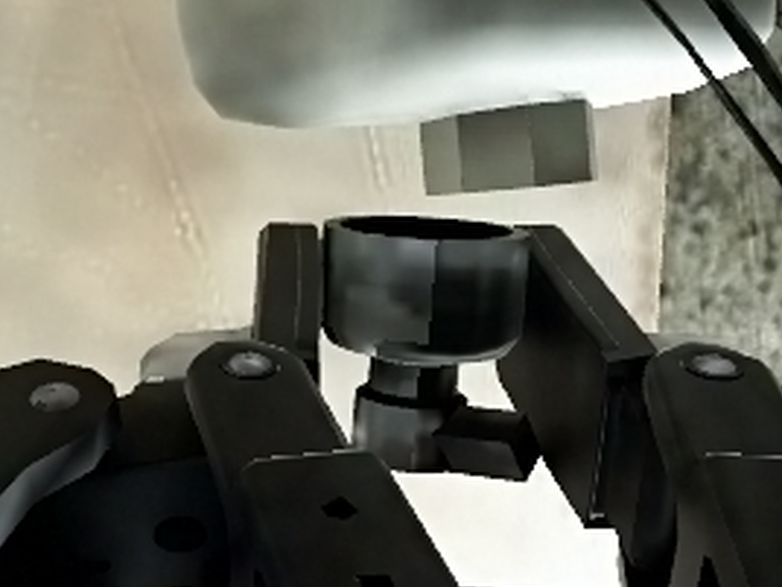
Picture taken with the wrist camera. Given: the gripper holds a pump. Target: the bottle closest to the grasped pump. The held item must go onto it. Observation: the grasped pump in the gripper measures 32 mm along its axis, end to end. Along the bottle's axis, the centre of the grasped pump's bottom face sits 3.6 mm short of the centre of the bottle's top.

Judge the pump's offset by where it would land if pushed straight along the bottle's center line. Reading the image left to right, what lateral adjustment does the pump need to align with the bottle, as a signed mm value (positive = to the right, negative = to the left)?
+10 mm
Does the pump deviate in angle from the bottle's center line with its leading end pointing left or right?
Right
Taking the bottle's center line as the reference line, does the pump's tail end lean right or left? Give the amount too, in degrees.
10 deg left
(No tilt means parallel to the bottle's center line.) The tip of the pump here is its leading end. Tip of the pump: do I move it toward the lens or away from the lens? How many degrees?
Away from the lens, 6°
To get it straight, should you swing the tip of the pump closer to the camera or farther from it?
farther
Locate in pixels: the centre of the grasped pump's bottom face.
(425, 223)
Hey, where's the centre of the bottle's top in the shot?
(511, 188)
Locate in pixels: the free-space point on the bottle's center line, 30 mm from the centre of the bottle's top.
(534, 446)
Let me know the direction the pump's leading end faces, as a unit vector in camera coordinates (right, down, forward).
[0.05, -0.99, -0.15]
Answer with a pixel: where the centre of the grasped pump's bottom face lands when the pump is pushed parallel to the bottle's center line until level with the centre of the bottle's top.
(422, 194)
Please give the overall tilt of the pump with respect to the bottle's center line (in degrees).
12
